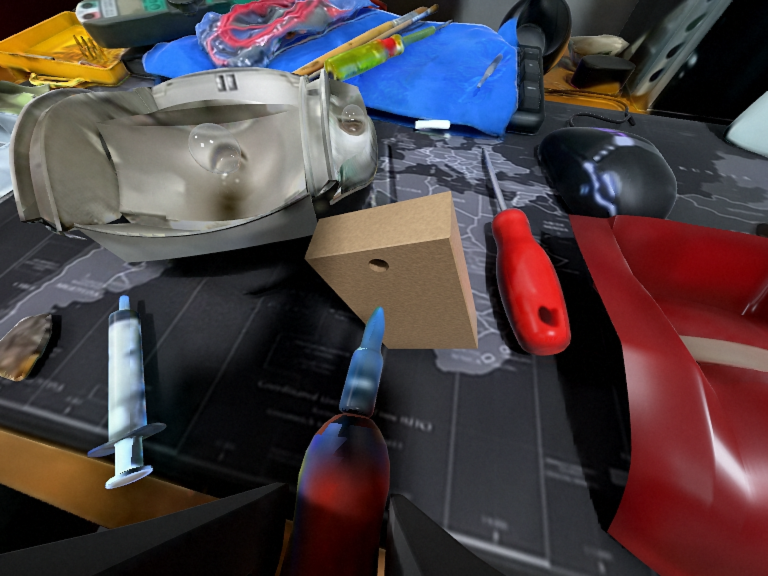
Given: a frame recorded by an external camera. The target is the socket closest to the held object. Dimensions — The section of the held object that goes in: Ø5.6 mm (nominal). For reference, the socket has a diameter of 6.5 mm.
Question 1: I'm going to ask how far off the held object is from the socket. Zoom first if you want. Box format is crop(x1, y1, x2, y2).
crop(290, 230, 510, 450)
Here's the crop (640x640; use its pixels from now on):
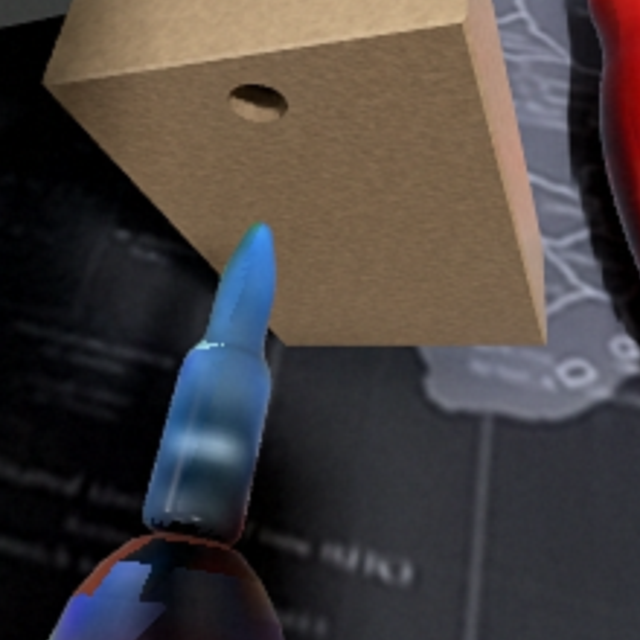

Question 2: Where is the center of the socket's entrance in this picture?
(257,103)

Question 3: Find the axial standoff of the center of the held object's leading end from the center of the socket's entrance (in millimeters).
12

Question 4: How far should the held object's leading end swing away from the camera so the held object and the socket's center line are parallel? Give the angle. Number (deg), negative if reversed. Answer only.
0

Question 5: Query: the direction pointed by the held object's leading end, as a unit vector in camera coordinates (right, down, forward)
[0.15, -0.84, 0.53]

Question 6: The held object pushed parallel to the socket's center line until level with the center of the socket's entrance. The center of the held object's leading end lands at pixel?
(277,127)

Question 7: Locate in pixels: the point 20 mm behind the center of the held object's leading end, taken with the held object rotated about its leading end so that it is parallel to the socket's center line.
(227,424)

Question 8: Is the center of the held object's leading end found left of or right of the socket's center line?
Right

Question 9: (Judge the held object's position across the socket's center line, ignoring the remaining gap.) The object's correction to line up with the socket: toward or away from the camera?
Toward

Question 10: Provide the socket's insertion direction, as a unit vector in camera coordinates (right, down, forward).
[0.14, -0.84, 0.53]

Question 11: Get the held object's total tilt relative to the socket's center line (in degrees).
0
